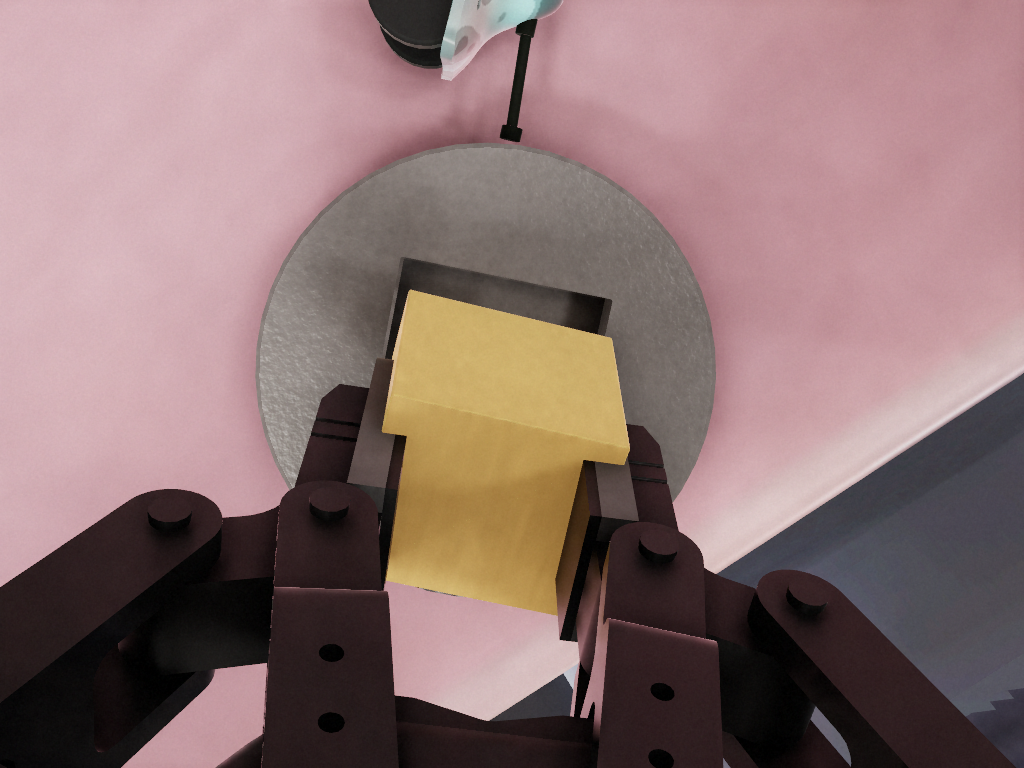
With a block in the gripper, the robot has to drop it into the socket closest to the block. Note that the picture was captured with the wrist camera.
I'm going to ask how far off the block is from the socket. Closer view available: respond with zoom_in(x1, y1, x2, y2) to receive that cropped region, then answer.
zoom_in(210, 150, 660, 600)
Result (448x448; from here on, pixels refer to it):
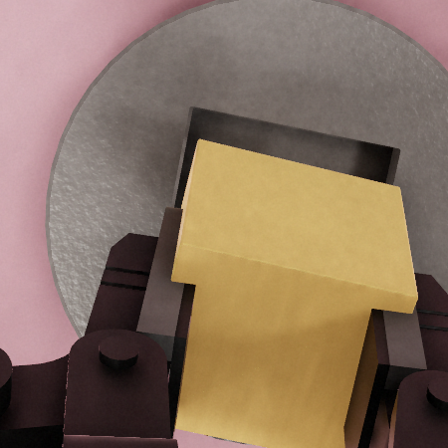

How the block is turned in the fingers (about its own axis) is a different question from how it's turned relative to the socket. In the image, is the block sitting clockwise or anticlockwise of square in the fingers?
clockwise

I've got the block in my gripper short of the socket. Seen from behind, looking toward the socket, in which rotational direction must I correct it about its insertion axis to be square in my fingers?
Counter-clockwise

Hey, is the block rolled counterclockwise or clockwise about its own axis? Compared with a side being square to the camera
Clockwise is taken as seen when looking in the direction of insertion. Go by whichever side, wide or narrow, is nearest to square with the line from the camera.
clockwise

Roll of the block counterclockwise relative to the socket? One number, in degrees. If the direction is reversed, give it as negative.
-3.2

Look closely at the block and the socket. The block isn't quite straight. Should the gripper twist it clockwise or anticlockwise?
anticlockwise

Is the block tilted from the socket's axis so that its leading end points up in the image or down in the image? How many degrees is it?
up, 21.3°

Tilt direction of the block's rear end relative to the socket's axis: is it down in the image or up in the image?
down

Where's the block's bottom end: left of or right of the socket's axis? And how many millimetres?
left, 0.1 mm

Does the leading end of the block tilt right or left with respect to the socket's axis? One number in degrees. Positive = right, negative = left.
1.3

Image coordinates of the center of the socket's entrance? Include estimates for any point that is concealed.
(275, 227)

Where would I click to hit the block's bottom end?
(275, 244)

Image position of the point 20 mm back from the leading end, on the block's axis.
(273, 310)

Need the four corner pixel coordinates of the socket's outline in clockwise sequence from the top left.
(189, 105), (401, 149), (358, 343), (152, 303)

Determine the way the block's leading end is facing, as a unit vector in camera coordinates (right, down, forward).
[0.00, -0.51, 0.86]

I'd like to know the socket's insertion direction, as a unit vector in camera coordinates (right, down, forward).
[-0.03, -0.16, 0.99]

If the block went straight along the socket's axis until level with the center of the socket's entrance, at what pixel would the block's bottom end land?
(275, 227)

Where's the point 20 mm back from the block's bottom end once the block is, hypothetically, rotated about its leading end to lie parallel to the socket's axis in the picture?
(276, 266)
